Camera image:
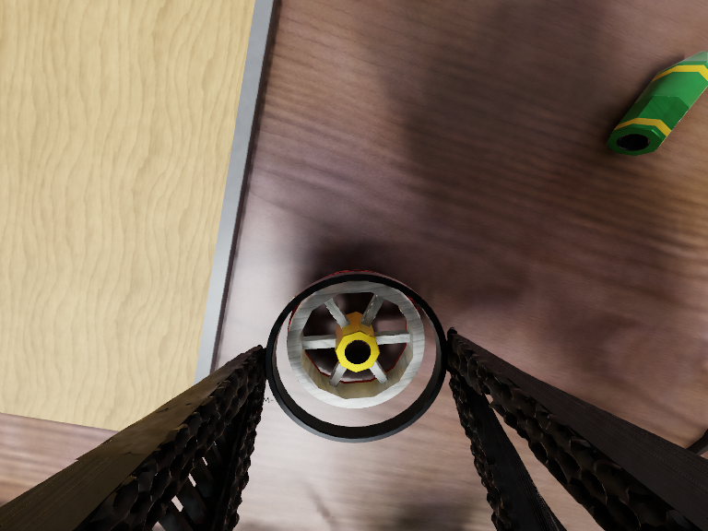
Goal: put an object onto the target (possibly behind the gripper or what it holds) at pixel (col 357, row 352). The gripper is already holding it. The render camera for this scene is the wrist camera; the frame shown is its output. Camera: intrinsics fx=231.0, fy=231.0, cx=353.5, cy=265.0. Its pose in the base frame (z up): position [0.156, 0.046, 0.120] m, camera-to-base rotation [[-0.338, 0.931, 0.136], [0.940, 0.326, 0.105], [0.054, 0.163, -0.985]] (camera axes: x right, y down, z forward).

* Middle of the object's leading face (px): (357, 355)
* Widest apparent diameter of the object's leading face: 172 px
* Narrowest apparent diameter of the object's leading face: 159 px
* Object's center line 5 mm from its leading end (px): (357, 362)
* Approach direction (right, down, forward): [-0.05, -0.16, 0.99]
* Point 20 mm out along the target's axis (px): (361, 381)
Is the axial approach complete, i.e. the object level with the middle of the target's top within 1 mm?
No
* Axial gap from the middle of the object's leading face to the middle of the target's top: 6.9 mm
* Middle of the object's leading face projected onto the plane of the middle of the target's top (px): (356, 347)
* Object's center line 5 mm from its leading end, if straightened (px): (357, 362)
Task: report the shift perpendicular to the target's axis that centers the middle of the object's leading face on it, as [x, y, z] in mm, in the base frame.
[2.1, 1.7, 0.0]
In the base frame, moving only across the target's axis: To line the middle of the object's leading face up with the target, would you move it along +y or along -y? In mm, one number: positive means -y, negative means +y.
-1.7
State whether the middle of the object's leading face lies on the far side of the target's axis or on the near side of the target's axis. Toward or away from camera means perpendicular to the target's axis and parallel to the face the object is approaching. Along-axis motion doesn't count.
Near side
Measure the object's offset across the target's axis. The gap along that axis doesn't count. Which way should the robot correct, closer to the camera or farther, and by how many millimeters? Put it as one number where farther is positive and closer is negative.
+2.6 mm
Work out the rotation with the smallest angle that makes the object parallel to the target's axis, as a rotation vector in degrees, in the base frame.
[-1, 0, 0]
